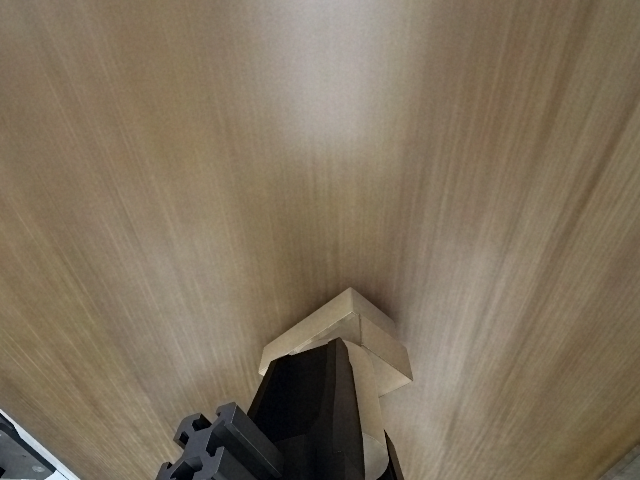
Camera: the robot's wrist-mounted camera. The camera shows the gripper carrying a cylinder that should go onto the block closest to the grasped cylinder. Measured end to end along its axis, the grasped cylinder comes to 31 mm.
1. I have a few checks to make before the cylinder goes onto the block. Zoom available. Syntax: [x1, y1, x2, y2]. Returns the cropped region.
[100, 110, 470, 480]
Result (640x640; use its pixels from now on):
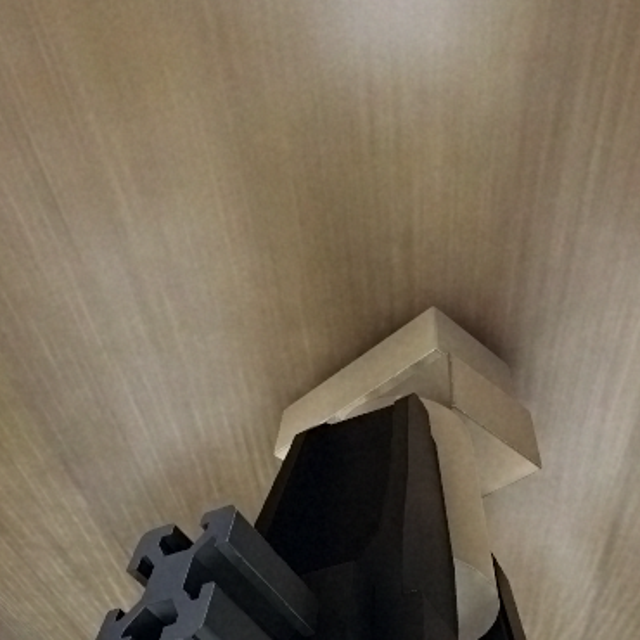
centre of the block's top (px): (400, 492)
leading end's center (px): (403, 446)
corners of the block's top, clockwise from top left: (272, 512), (454, 405), (545, 469), (361, 557)
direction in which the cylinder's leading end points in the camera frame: [0.02, -0.45, 0.89]
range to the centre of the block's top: 14.1 cm
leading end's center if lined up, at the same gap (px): (400, 503)
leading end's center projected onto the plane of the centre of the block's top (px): (403, 434)

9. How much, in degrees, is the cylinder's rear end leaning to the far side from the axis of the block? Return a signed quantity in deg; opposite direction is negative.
-7

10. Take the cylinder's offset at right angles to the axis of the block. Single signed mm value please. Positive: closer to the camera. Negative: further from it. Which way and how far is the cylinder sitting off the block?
22

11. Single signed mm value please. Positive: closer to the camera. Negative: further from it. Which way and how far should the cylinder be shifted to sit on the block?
-22

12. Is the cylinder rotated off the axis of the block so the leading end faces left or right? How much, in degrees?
left, 1 degree

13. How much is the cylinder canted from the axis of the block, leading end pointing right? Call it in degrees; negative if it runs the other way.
-1
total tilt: 7 degrees
